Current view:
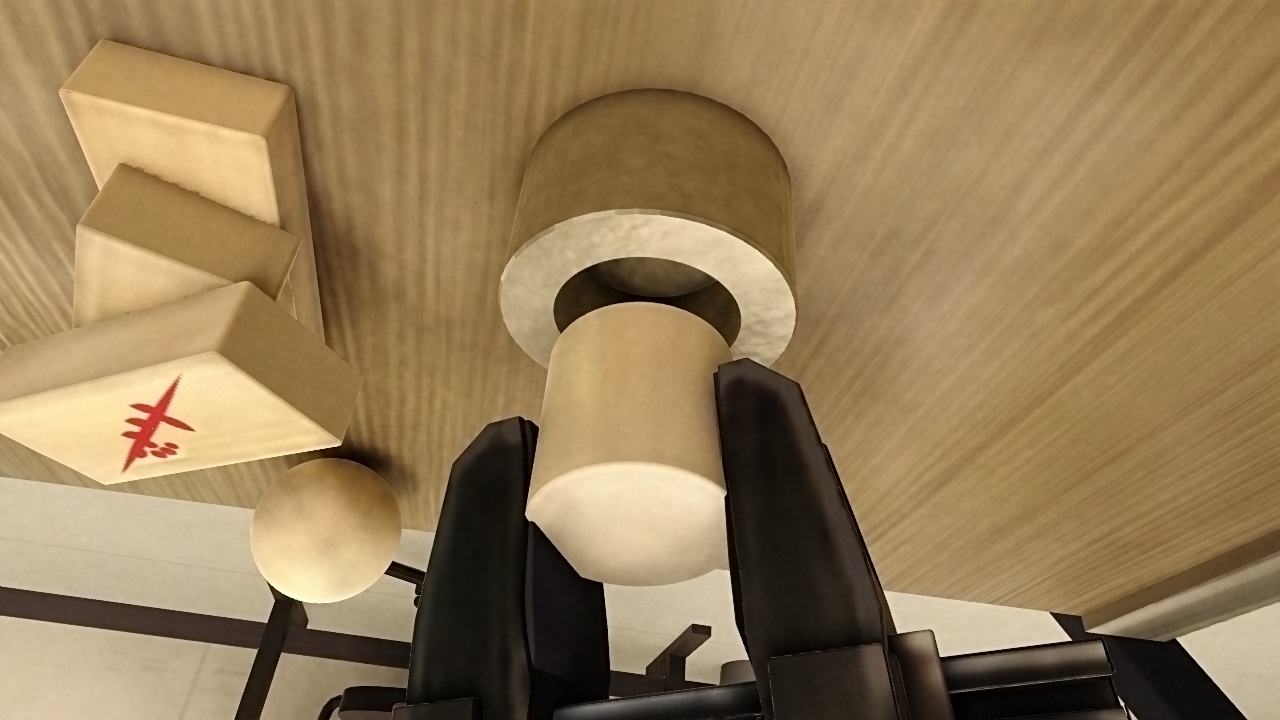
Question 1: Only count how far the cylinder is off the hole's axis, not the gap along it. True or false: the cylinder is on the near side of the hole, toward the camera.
False

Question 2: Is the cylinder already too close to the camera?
No

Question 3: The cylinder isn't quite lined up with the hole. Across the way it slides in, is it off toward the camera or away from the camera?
away

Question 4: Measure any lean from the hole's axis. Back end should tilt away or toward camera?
away

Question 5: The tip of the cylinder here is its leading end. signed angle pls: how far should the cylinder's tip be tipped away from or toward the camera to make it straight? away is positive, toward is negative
-10°

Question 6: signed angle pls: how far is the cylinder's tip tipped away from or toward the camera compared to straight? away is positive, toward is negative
+10°

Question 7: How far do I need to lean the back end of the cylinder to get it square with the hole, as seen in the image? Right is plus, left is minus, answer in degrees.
-2°

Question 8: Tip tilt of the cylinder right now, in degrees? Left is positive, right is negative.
+2°
